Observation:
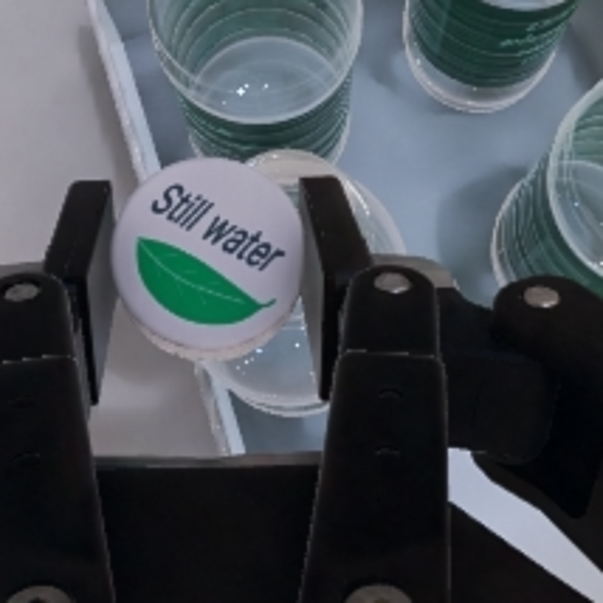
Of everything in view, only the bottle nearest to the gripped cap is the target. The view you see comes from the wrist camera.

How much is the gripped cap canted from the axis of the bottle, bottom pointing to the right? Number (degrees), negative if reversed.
-5

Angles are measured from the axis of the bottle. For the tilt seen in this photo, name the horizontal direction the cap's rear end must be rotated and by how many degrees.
Left, 5°

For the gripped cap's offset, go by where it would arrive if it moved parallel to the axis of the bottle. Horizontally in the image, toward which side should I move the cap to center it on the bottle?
The right.

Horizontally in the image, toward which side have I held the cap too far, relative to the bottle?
The left.

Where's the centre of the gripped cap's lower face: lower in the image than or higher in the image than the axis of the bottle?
Lower

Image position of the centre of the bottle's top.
(286, 213)

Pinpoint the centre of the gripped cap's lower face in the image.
(209, 267)

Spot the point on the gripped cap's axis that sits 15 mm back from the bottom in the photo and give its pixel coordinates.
(208, 251)

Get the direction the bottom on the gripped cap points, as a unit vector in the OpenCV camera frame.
[0.07, 0.21, 0.98]

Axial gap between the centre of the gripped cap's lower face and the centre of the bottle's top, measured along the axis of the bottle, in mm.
Hard to tell from nearly end-on: about 1 to 19 mm. A look from the side would settle it.

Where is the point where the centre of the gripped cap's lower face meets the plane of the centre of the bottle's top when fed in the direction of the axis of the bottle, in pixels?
(213, 274)

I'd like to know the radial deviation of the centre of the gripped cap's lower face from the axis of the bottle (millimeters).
17.5 mm

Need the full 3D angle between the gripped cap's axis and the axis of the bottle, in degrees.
5 degrees
